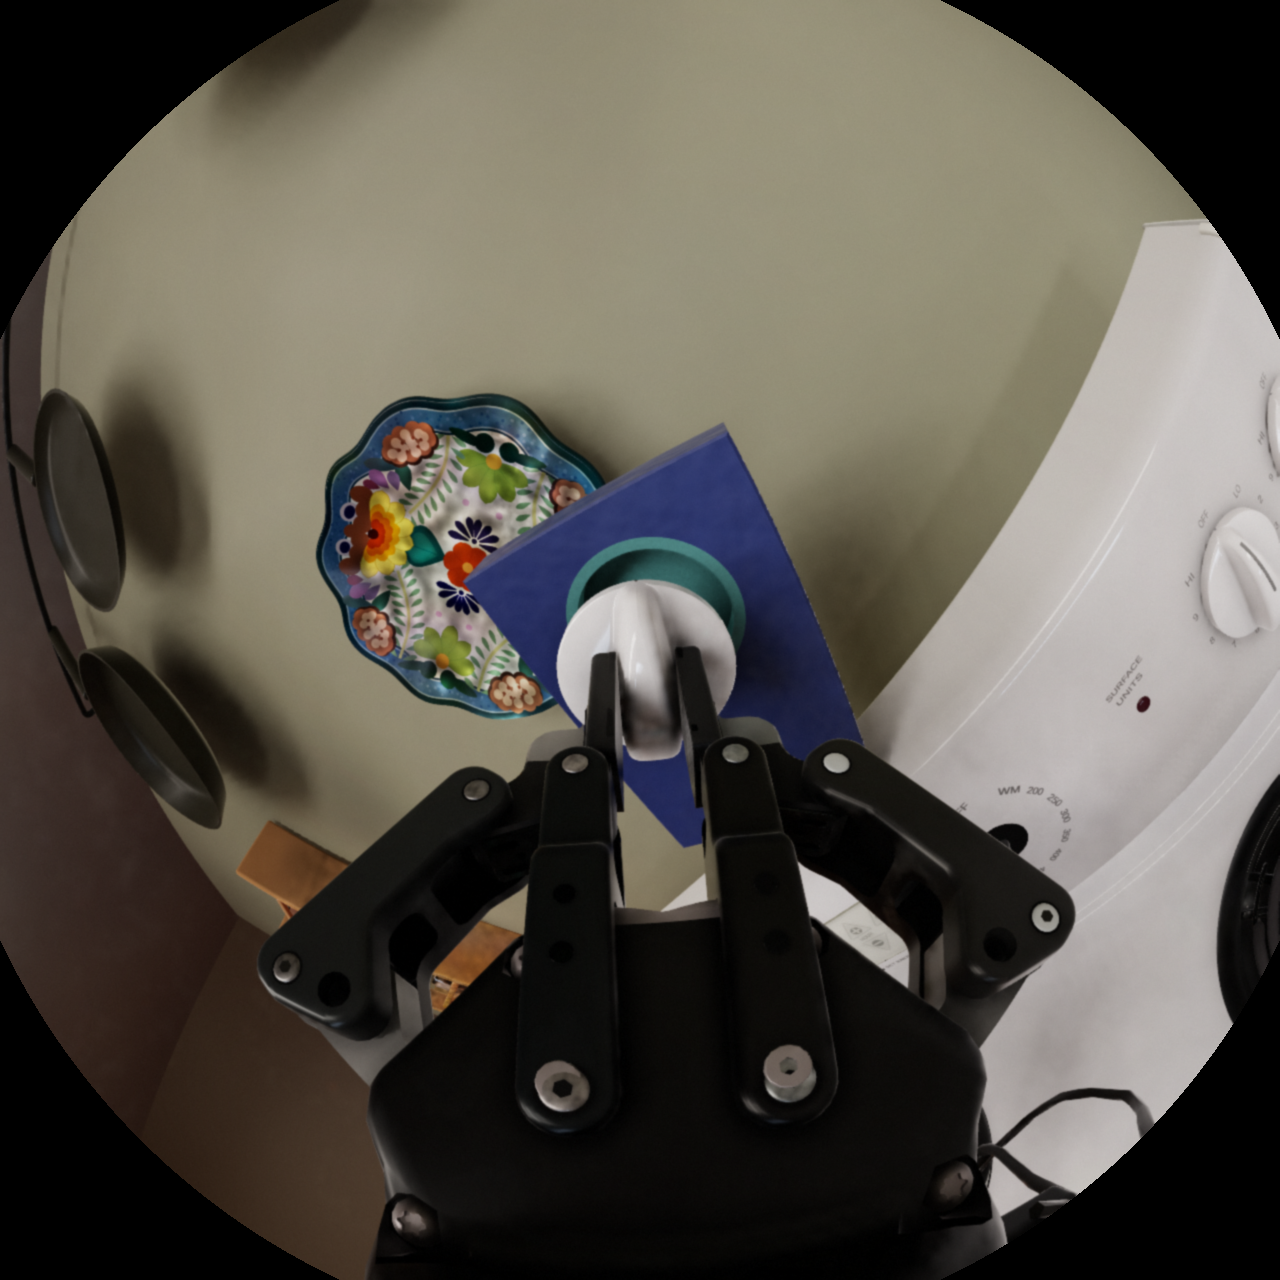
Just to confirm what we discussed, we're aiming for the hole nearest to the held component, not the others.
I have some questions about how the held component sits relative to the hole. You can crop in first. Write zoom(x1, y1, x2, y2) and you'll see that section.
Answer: zoom(530, 490, 860, 820)
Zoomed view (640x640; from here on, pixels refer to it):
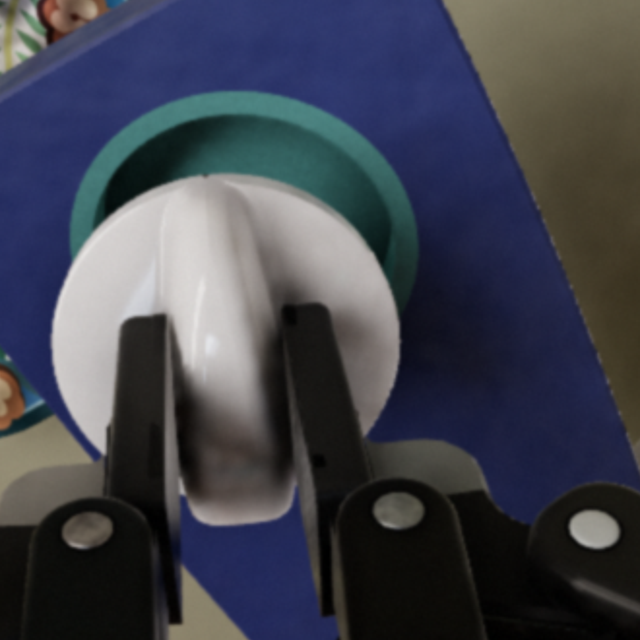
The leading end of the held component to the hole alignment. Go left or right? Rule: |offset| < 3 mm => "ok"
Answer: ok
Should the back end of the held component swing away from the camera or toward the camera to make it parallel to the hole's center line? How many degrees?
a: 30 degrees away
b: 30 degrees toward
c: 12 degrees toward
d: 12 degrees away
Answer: d
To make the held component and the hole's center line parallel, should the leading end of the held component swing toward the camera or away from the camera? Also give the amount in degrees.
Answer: Toward, 12 degrees
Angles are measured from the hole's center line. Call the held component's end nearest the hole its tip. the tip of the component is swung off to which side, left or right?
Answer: left
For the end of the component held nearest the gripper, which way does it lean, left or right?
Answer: right
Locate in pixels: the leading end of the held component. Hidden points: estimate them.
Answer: [225, 338]
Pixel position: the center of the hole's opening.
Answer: [242, 256]
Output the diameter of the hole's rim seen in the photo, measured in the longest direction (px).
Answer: 304 px
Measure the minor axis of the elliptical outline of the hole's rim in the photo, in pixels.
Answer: 261 px
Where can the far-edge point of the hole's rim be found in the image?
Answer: [222, 375]
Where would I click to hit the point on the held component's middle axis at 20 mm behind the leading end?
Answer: [227, 402]
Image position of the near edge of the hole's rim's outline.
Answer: [264, 116]
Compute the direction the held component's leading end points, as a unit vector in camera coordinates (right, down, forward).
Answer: [0.00, -0.37, 0.93]
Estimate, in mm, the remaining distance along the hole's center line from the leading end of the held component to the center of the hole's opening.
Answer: 23.6 mm
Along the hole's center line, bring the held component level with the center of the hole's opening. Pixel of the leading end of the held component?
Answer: [238, 257]
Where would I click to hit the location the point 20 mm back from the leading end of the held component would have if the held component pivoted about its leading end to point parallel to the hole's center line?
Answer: [211, 426]
